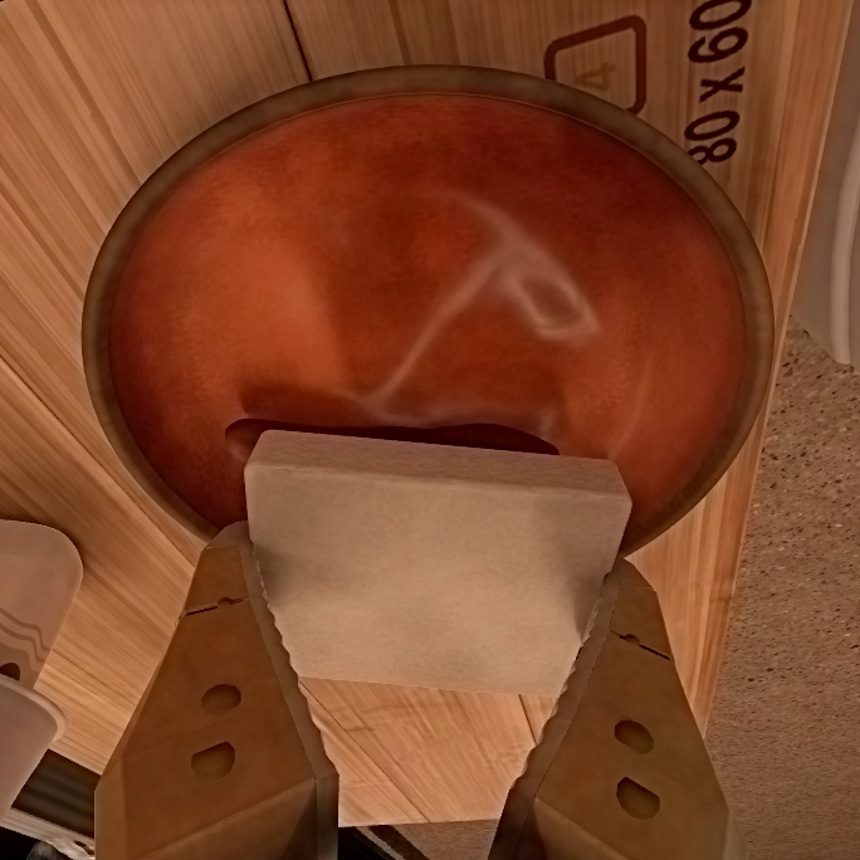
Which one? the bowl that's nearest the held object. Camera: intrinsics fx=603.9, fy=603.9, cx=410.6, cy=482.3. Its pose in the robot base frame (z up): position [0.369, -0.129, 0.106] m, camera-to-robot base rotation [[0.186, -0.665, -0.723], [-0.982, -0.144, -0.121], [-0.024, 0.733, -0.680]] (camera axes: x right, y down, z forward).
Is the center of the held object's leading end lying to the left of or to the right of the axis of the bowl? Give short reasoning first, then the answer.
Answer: Leading end at [428, 553], bowl at [421, 439]
Gap along the axis ≈ 35.9 mm
Pushed straight in, it lands at [429, 466]
Its miss has a component of 7.7 px right
Scale that way ≈ 3.04 px/mm
Offset = 7.7 / 3.04 = 2.5 mm
So: Right

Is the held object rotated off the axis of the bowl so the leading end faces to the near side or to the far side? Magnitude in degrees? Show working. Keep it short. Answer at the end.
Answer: Leading end at [428, 553]
10 mm back along its center line: [428, 576]
If it were straight, that would be at [428, 581]
The difference has a component of 4.4 px to the near side
At about 1.98 px/mm, that's 4.4 / 1.98 = 2.2 mm
Its tail end leans asin(2.2 / 10) = 13° that way, so its leading end points to the far side
So: Far side, 13 degrees

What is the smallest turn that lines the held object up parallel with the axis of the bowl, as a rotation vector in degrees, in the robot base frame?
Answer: [3, -12, 0]

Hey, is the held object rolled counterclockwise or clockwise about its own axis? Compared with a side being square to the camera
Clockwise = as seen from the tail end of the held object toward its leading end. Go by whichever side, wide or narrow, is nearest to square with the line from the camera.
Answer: Clockwise

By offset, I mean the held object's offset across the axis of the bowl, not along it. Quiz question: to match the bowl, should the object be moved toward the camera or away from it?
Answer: Toward it

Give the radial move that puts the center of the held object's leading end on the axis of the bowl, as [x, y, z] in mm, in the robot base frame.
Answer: [11.9, 5.0, 0.0]

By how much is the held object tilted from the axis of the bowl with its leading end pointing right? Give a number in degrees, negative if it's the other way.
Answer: 1
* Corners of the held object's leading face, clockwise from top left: [261, 425], [623, 458], [559, 653], [275, 628]
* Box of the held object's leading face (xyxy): [261, 425, 623, 653]
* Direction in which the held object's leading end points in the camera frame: [0.04, -0.56, 0.82]
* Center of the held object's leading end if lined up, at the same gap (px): [420, 526]
